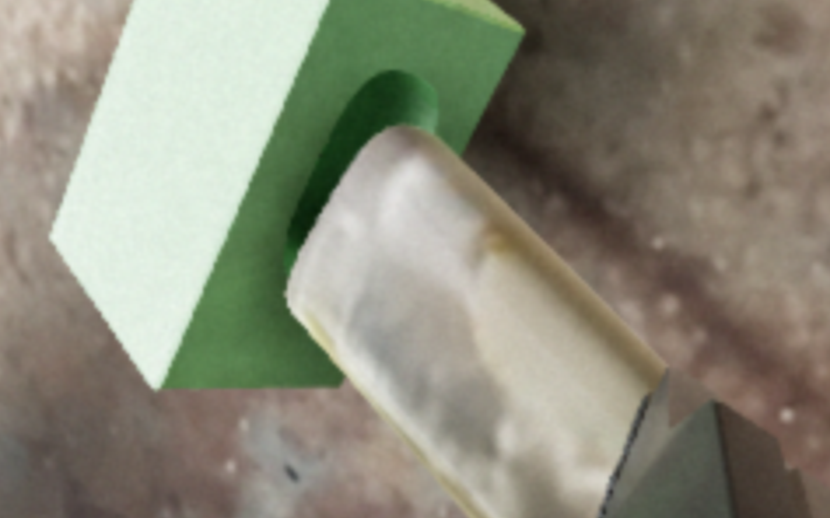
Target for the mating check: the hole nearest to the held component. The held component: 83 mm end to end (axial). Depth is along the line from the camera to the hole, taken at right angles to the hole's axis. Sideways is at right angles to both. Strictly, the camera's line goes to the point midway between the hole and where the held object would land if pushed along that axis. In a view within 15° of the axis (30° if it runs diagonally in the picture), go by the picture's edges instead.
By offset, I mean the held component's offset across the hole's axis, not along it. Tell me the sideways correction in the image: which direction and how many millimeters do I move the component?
Right, 2.8 mm

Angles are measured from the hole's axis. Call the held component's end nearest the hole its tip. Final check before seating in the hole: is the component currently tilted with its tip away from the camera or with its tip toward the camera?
It is tilted with its tip 7° toward the camera.

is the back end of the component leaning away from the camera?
yes
